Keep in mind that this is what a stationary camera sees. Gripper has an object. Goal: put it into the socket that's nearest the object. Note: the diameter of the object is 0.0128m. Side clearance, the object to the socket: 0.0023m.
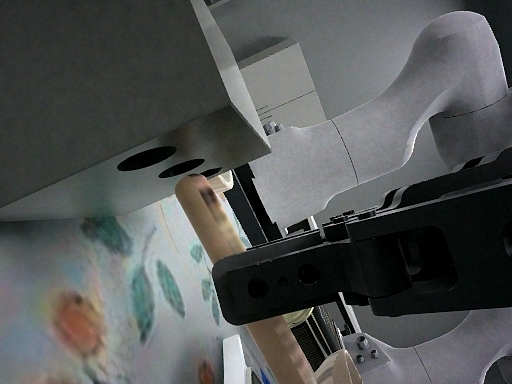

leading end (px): (186, 177)
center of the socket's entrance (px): (181, 168)
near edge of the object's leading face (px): (184, 174)
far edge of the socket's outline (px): (183, 173)
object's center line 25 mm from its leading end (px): (218, 237)
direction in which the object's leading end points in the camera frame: [-0.49, -0.86, 0.12]
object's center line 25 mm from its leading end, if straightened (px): (210, 241)
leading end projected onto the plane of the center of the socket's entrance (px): (183, 170)
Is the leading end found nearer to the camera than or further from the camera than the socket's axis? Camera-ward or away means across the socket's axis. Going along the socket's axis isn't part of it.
further
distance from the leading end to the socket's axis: 4 mm
